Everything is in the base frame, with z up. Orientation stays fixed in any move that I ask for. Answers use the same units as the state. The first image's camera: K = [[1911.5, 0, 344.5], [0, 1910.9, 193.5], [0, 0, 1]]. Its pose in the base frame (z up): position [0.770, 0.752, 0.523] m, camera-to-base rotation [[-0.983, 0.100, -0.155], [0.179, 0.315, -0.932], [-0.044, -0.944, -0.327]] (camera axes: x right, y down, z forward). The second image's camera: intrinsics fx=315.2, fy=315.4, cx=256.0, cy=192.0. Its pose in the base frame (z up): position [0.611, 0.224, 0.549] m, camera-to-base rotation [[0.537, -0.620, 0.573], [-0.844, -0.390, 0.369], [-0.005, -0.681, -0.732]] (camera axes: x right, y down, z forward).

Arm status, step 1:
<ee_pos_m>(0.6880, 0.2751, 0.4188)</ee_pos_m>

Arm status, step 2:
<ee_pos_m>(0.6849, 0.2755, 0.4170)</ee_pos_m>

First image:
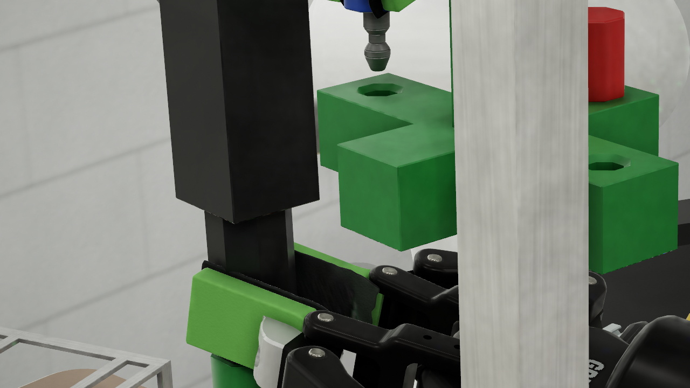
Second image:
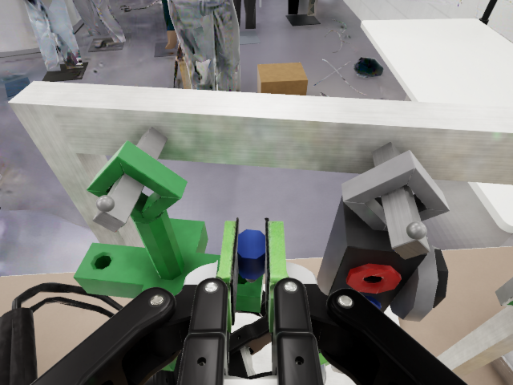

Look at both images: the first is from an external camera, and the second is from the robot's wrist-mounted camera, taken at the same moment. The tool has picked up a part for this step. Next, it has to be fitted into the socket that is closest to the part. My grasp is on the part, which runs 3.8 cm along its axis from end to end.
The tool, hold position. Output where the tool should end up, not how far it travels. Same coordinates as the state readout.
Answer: (0.6849, 0.2755, 0.4170)
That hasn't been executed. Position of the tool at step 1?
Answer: (0.6880, 0.2751, 0.4188)
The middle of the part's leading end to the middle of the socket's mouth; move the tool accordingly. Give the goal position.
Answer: (0.6859, 0.2826, 0.4137)
